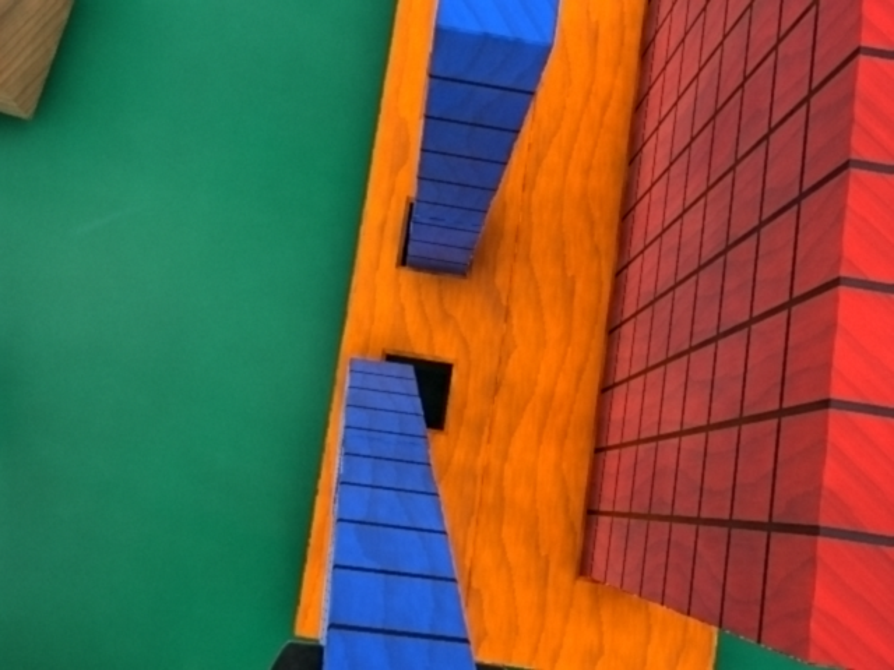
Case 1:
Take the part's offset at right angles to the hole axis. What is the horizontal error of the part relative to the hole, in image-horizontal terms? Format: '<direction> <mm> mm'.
left 8.5 mm

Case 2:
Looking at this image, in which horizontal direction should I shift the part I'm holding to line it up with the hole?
To the right.

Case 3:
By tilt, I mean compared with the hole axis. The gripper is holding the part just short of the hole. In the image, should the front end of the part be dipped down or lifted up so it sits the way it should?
down

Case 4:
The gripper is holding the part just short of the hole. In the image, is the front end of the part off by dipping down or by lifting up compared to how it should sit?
up

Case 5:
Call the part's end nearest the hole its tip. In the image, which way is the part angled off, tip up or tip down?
Tip up
